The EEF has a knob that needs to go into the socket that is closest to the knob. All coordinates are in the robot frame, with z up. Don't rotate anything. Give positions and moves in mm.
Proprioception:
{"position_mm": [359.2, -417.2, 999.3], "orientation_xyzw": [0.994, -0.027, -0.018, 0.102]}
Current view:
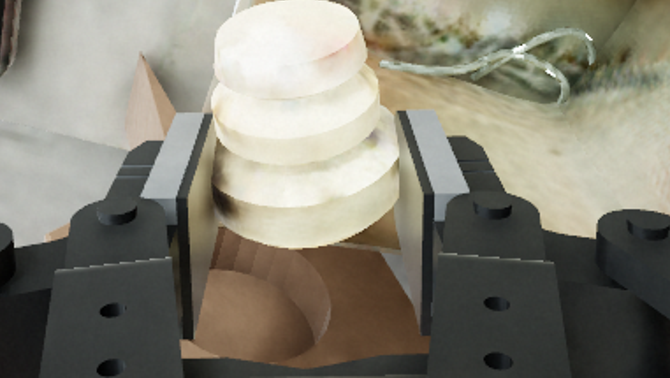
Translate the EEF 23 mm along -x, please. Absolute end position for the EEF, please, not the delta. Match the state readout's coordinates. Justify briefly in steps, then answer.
Now at [359.2, -417.2, 999.3]
Move by [-23.0, 0.0, 0.0]
x: 359.2 - 23.0 = 336.2
y: -417.2 + 0.0 = -417.2
z: 999.3 + 0.0 = 999.3
Final answer: [336.2, -417.2, 999.3]
